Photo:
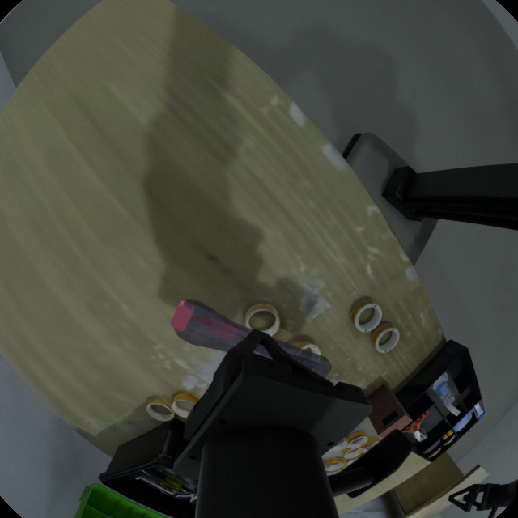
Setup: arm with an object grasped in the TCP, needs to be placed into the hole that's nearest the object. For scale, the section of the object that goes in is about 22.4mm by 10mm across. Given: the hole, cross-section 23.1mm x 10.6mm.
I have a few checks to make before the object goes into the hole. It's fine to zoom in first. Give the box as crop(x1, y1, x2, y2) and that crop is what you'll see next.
crop(220, 270, 440, 490)
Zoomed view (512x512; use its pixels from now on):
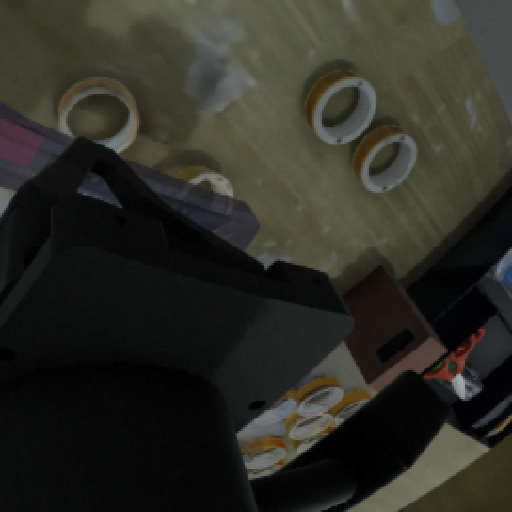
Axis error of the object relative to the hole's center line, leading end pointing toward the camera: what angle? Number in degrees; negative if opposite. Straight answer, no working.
2
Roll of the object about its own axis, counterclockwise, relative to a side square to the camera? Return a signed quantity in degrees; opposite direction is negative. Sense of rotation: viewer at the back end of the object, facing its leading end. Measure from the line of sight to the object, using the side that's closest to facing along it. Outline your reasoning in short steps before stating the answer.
Across its leading end, its midline runs from (238, 246) to (258, 220)
Square to the camera, that would run from (242, 250) to (254, 216)
So it's rolled about 30° clockwise
Answer: -30
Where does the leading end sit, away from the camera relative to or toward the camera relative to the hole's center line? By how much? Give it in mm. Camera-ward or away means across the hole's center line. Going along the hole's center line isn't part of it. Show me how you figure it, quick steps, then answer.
Leading end at (248, 233), hole at (395, 345)
Gap along the axis ≈ 148.4 mm
Pushed straight in, it lands at (395, 345)
Its miss has a component of 0.4 px toward the camera
Scale that way ≈ 1.39 px/mm
Offset = 0.4 / 1.39 = 0.3 mm
Answer: 0.3 mm toward
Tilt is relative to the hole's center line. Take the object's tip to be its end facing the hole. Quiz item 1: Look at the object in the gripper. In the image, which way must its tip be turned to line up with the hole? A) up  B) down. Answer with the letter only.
B
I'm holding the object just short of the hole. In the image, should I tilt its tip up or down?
Down
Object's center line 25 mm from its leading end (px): (198, 218)
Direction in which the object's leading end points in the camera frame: [0.88, 0.43, 0.20]
